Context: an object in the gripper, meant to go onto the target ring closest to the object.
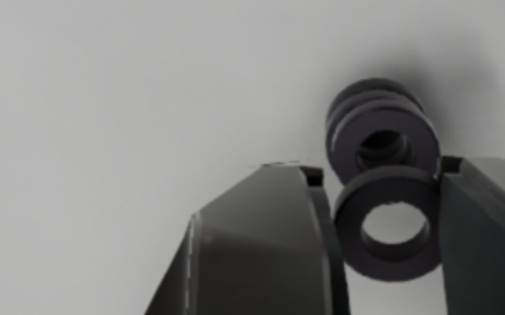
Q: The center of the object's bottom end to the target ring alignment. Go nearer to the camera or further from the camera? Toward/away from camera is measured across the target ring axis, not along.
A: Further
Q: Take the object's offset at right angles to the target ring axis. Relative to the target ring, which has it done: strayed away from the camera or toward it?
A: toward
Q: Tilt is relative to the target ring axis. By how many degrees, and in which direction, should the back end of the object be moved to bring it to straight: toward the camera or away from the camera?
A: 5°, toward the camera
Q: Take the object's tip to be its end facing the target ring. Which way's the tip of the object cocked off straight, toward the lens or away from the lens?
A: Toward
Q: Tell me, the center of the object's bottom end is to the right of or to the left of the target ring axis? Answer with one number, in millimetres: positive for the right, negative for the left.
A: 0
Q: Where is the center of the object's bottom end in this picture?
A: (393, 216)
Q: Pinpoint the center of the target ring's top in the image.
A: (386, 157)
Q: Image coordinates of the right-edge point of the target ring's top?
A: (440, 149)
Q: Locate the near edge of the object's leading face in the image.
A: (383, 163)
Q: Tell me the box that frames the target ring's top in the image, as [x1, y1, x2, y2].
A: [332, 107, 440, 206]
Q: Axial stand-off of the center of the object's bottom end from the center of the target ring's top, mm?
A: 15 mm
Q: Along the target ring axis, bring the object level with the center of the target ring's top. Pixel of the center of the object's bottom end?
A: (378, 132)
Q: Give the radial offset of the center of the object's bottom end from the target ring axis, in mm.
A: 2
